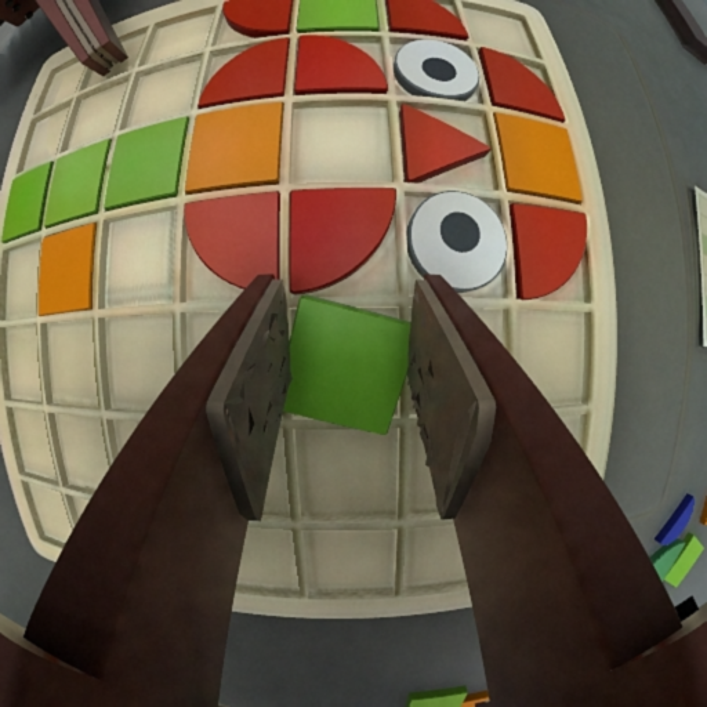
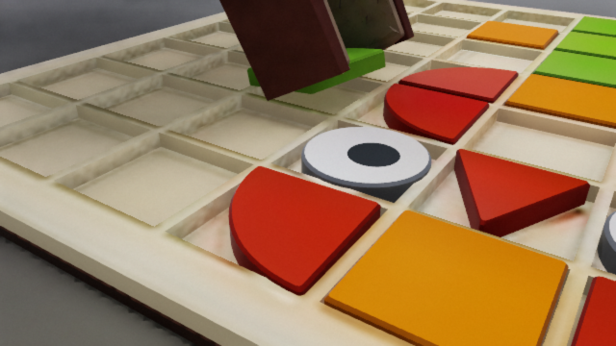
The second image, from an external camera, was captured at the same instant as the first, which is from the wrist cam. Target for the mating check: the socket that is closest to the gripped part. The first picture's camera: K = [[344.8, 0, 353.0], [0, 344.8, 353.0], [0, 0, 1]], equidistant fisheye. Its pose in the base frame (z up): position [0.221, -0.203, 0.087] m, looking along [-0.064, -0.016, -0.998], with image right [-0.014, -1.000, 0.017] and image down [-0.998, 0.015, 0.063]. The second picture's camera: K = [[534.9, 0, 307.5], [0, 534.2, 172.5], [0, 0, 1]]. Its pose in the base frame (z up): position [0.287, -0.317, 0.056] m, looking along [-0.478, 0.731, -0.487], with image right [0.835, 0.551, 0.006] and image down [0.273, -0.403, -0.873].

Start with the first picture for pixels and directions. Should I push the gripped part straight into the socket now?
No. Swing the gripped part's rear end 11 degrees up in the image, pivoting on its leading end. Turn it 16 degrees counterclockwise, as seen from its rear end. Then push it straight in.
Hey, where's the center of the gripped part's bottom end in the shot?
(345, 364)
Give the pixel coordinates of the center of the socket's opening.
(344, 363)
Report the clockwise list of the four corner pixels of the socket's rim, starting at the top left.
(287, 307), (399, 305), (400, 418), (291, 420)
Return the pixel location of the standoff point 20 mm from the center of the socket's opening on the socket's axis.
(343, 374)
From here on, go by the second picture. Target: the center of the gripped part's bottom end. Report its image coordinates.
(316, 76)
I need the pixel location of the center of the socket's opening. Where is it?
(316, 88)
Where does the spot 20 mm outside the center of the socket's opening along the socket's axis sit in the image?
(317, 12)
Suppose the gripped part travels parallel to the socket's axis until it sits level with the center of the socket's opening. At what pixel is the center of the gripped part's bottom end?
(316, 88)
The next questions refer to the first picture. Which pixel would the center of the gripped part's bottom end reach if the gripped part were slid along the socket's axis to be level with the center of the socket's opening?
(345, 363)
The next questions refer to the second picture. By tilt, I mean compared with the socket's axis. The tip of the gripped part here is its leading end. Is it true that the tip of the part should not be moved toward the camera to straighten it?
Yes
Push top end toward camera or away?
toward
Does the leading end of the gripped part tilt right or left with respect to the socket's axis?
right
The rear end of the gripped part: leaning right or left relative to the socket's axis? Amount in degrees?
left, 9 degrees
